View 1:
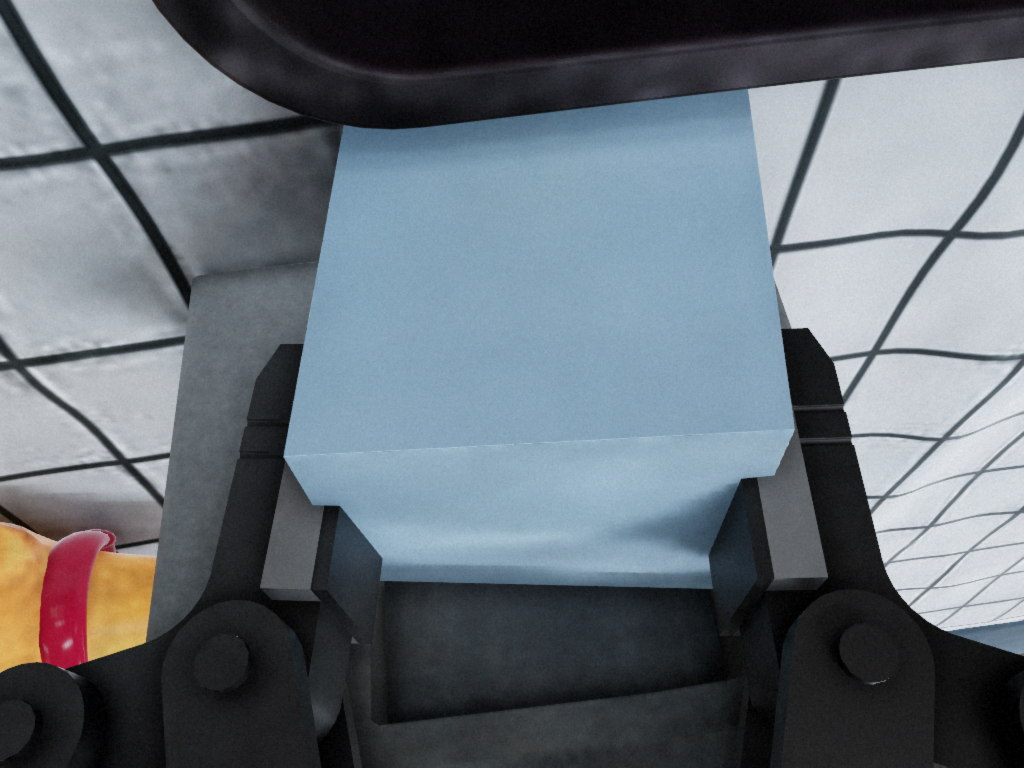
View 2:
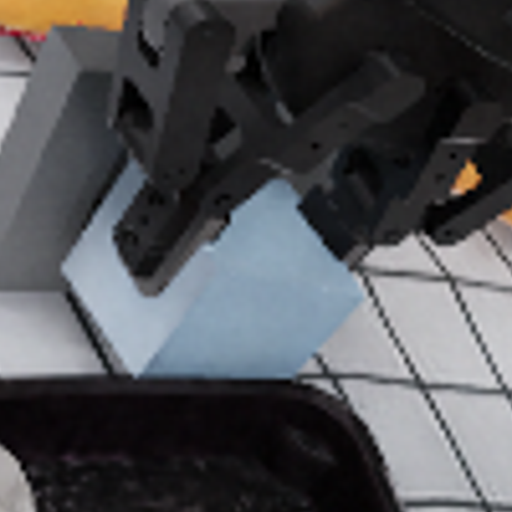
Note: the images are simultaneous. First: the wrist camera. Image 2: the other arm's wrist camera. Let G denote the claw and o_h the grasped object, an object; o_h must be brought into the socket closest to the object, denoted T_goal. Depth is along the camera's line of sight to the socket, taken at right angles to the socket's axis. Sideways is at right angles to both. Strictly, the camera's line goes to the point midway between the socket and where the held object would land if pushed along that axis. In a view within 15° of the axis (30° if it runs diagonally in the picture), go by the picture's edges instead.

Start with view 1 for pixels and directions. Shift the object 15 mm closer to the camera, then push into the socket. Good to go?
Not yet. Swing the object's back end 4° farther from the camera, pivoting on its leading end. Turn it 8° counterclockwise, as seen from its back end. Then make that move, and push it straight in.
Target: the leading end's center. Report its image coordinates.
(542, 420)
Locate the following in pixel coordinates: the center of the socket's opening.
(541, 520)
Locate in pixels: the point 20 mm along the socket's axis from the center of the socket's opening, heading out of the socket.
(542, 459)
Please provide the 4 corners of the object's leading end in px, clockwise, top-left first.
(395, 283), (696, 286), (723, 590), (358, 580)
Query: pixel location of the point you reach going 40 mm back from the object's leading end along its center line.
(542, 264)
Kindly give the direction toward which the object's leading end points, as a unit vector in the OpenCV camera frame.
[0.03, 0.47, 0.88]
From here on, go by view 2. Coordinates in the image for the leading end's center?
(173, 222)
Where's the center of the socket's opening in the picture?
(191, 180)
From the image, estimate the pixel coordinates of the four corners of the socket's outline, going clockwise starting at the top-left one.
(141, 110), (307, 132), (233, 242), (78, 231)
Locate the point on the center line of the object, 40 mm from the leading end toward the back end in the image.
(237, 320)
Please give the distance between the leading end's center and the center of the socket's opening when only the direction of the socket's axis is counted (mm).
5 mm
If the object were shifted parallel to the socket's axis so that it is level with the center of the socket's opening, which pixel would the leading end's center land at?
(167, 211)
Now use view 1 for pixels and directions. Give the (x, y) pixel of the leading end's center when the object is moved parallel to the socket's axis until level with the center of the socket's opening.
(541, 434)
